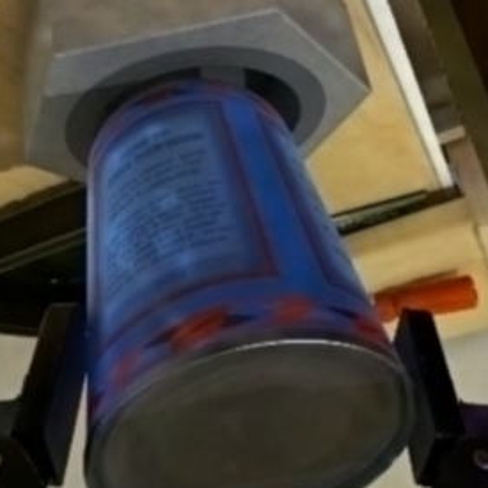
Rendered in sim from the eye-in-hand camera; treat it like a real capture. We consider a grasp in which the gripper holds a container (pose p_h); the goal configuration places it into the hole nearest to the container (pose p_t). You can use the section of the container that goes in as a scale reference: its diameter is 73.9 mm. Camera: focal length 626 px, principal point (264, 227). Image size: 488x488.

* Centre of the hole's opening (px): (199, 129)
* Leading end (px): (194, 173)
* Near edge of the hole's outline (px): (189, 67)
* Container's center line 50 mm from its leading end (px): (215, 265)
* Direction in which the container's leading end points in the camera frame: [-0.21, -0.62, 0.76]
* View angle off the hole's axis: 60°
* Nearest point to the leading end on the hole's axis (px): (208, 179)
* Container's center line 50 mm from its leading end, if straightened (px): (217, 307)
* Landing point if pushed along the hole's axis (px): (185, 121)

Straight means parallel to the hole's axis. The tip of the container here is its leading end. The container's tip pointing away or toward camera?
away

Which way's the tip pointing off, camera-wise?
Away from the camera.

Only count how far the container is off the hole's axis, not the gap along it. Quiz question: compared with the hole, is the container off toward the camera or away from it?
Toward it

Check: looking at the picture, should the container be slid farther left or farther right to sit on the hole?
Farther right
